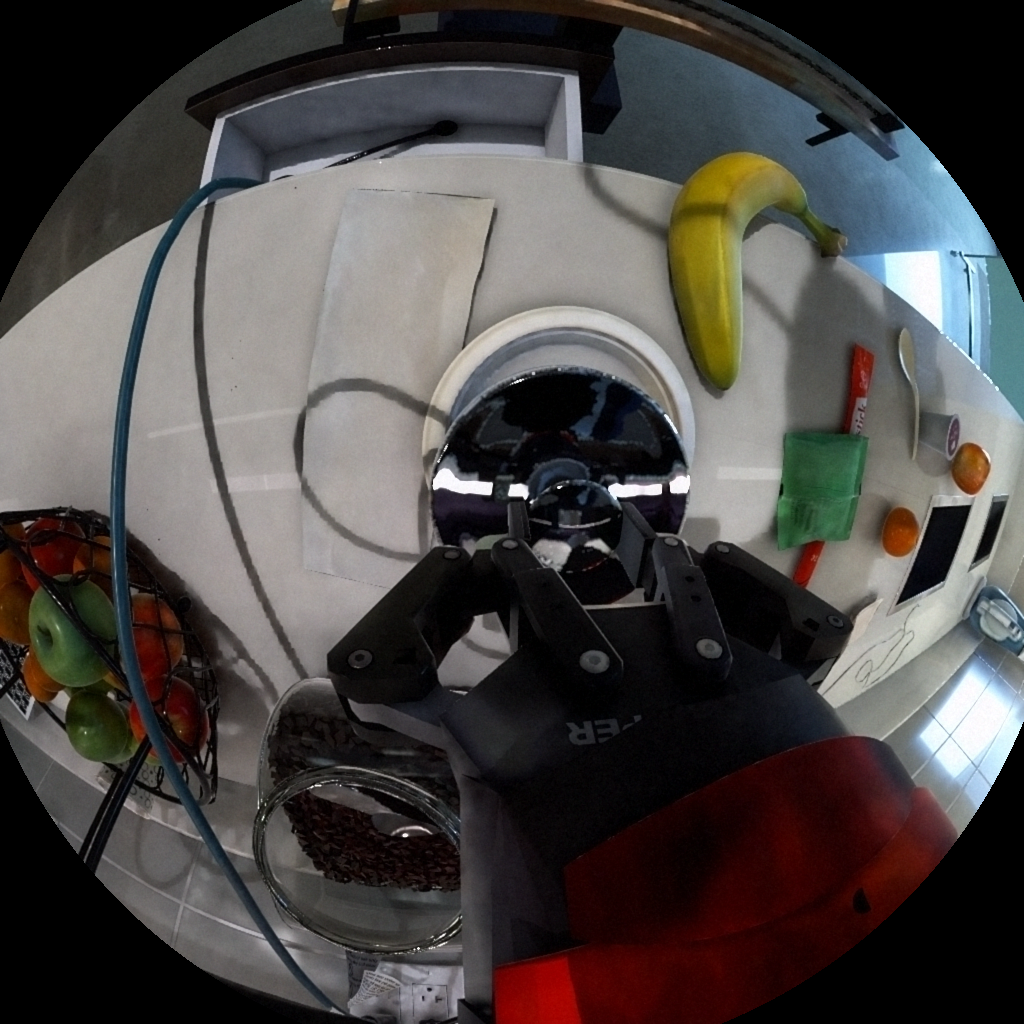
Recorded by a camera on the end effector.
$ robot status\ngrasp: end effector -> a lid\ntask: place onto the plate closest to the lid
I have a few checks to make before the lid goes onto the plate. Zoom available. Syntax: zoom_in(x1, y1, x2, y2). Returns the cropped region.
zoom_in(280, 190, 790, 700)
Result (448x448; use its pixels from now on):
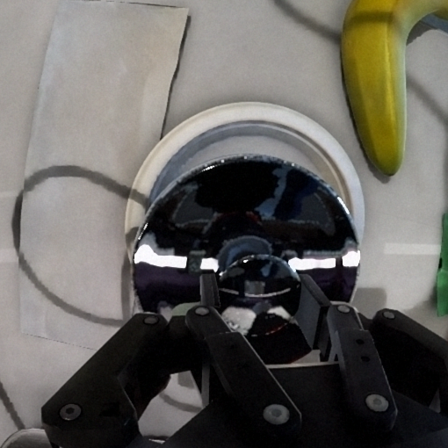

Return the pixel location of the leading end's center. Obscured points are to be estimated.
[246, 267]

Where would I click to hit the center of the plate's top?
[257, 231]

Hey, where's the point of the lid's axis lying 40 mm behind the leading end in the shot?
[258, 296]

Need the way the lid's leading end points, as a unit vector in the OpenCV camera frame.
[-0.02, -0.39, 0.92]

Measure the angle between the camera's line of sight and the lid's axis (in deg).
22°

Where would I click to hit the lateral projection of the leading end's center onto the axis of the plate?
[259, 234]

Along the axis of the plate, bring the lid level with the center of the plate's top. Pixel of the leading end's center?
[244, 263]

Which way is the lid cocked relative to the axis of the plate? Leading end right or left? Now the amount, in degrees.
right, 5°

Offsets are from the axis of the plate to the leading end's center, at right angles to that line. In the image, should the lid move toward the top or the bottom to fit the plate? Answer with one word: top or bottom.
top

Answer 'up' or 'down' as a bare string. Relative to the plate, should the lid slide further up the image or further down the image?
up

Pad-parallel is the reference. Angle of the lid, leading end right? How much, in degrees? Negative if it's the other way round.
0
